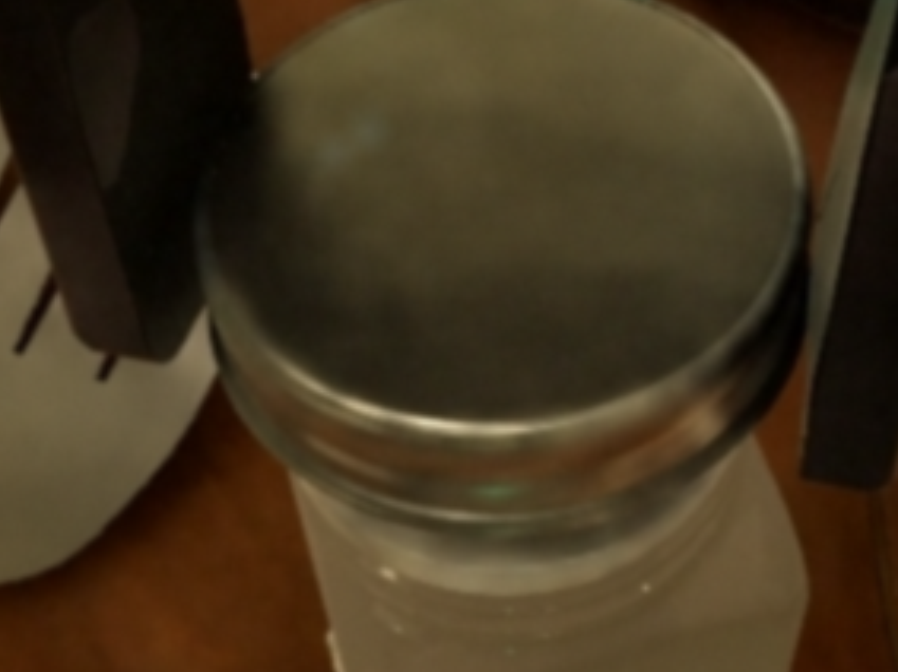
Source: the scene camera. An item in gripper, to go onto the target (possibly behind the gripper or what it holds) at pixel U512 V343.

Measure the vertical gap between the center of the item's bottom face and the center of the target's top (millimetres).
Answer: 10.3 mm
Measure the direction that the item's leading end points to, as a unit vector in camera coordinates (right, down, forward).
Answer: [0.00, 0.59, 0.81]
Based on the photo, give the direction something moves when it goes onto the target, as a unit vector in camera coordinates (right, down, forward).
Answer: [0.00, 0.54, 0.84]
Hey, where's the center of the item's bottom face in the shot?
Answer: (512, 276)
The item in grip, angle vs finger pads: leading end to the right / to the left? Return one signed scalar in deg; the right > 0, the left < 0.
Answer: 0
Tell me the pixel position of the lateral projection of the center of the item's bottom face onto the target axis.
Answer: (504, 271)
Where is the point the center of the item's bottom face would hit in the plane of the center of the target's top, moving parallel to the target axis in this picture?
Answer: (520, 348)
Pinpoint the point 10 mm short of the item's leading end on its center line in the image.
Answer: (503, 188)
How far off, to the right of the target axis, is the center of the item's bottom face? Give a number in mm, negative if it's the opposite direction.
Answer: 0.5
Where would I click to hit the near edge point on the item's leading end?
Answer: (542, 540)
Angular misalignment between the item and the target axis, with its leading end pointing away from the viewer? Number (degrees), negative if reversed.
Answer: -4
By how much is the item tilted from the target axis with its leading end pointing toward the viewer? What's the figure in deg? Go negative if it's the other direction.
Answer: 4
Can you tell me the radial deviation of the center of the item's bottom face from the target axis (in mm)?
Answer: 0.7 mm
